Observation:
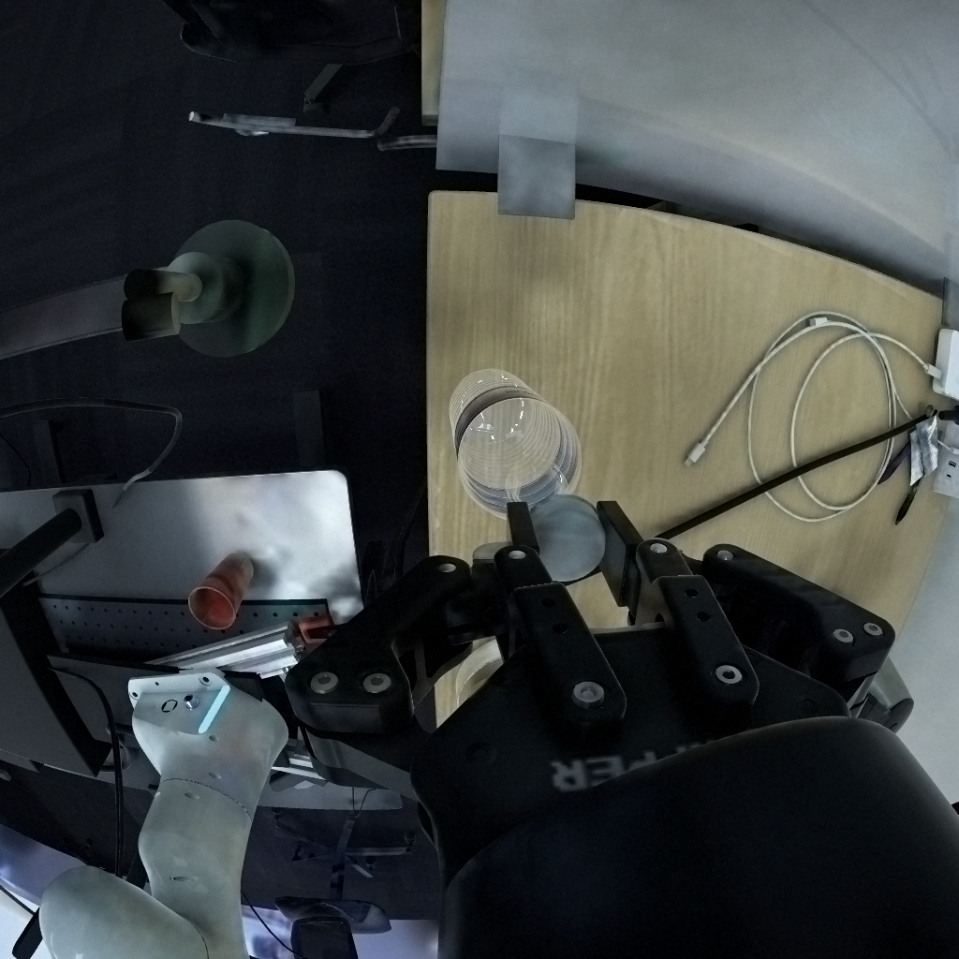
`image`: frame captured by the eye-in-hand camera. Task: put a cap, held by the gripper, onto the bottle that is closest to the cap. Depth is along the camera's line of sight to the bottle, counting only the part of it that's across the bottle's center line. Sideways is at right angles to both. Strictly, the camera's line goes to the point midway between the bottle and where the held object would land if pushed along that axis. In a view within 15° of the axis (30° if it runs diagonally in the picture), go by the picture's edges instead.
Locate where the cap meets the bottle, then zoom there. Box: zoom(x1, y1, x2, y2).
zoom(450, 400, 630, 580)
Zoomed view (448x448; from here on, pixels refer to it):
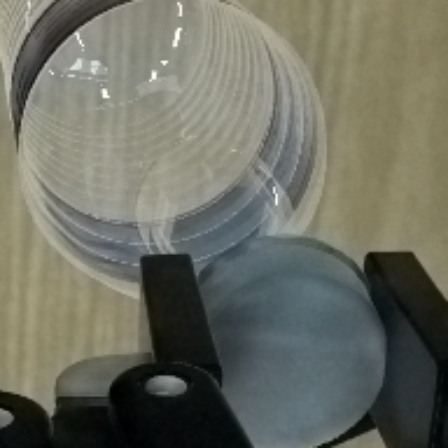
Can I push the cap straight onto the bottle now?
Not yet. Tilt the cap's tail end 4° to the right and 3° further from the camera, pivoting on its leading end. Then push it straight on.
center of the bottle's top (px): (223, 235)
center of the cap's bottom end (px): (277, 329)
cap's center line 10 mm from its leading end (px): (289, 361)
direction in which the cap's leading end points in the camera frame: [-0.01, -0.34, 0.94]
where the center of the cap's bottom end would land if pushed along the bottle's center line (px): (224, 236)
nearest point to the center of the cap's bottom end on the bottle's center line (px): (276, 328)
